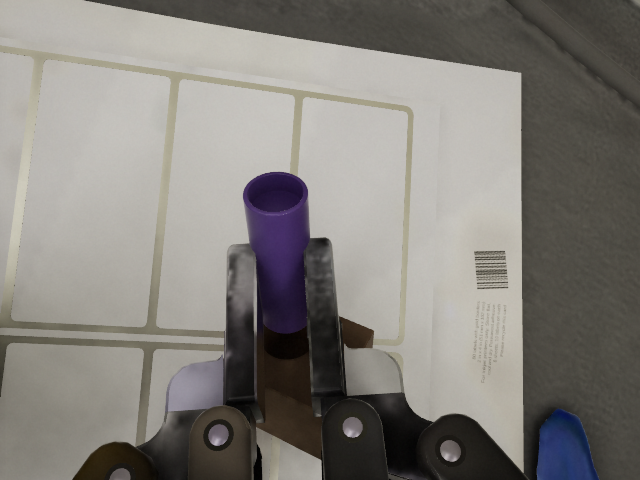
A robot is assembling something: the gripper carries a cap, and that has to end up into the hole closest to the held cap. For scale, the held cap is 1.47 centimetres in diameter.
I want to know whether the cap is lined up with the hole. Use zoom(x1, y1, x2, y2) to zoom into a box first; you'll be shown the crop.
zoom(190, 190, 420, 420)
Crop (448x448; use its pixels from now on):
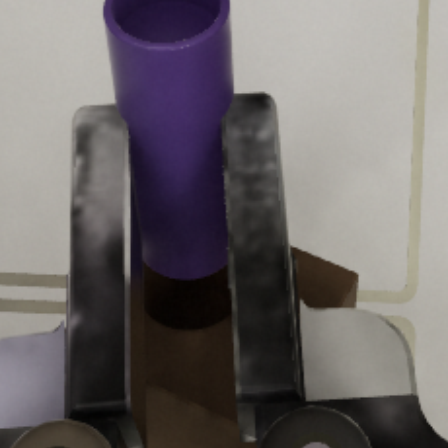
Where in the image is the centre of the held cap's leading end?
(188, 236)
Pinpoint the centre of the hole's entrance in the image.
(190, 283)
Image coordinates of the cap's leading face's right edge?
(240, 231)
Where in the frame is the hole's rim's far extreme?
(186, 239)
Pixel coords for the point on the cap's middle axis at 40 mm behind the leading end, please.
(168, 30)
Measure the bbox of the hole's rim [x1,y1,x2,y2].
[136, 239, 244, 330]
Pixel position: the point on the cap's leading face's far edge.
(184, 195)
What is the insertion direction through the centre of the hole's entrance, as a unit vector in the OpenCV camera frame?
[0.01, 0.68, 0.73]
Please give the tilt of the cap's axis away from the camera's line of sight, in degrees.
36°
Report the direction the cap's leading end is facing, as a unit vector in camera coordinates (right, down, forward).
[0.01, 0.68, 0.73]
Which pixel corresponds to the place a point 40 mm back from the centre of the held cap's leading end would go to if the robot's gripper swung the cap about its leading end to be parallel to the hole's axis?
(168, 30)
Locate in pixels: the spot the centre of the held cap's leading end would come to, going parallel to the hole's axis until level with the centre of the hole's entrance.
(192, 279)
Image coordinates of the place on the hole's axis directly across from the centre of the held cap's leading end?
(186, 240)
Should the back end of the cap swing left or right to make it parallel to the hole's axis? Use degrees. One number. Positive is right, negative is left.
0
